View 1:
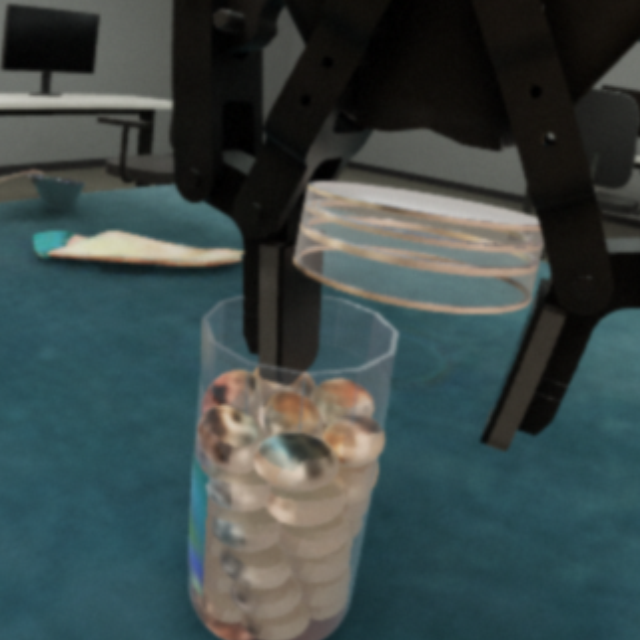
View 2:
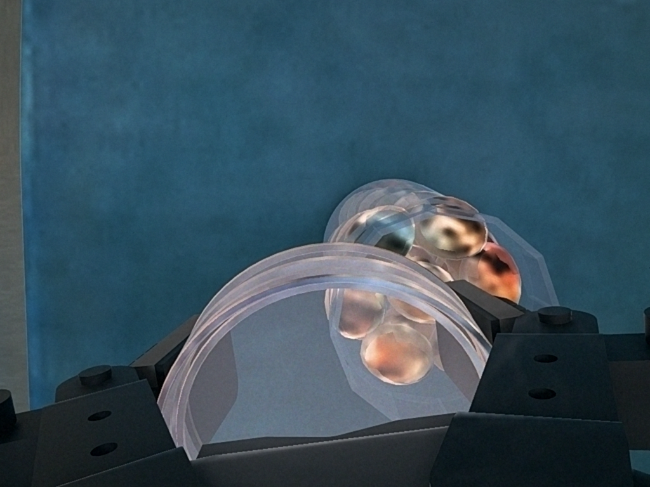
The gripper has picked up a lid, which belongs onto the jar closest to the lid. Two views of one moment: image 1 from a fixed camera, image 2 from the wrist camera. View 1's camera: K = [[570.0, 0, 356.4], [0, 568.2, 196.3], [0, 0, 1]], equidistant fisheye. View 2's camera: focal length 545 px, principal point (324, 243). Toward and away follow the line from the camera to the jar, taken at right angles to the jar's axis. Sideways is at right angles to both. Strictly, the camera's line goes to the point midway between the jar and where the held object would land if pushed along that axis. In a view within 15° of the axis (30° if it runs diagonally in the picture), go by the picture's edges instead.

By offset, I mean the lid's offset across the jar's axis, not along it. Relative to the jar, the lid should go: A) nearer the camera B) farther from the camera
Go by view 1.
B
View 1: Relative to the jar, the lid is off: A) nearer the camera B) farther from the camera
A
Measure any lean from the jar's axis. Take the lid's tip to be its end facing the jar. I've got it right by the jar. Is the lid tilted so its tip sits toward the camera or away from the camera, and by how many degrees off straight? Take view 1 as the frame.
Tip toward the camera, 6°
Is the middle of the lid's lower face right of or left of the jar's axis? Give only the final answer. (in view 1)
right
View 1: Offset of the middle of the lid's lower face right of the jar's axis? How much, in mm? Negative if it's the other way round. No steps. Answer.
24.8
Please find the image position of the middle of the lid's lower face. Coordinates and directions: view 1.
(412, 277)
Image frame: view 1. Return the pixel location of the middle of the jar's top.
(301, 326)
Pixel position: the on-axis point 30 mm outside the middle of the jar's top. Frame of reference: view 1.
(312, 208)
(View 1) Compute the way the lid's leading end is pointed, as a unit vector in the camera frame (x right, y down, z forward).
[-0.16, 0.98, 0.09]
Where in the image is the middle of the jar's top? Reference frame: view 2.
(446, 323)
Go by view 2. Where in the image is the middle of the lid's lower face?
(335, 390)
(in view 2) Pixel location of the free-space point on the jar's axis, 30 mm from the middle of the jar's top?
(492, 376)
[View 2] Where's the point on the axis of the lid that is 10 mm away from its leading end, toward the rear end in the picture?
(338, 420)
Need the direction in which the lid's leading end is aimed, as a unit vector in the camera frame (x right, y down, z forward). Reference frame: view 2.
[-0.03, -0.24, 0.97]
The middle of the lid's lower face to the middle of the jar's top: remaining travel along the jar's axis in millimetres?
17.9 mm
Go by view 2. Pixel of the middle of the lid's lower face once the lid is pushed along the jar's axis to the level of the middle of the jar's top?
(331, 356)
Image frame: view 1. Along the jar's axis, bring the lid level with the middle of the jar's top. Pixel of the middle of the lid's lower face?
(401, 346)
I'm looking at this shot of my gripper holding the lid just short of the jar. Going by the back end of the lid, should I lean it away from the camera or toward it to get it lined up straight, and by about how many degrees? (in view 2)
Toward the camera, 6°
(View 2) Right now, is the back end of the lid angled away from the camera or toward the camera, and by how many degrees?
Away from the camera, 6 degrees
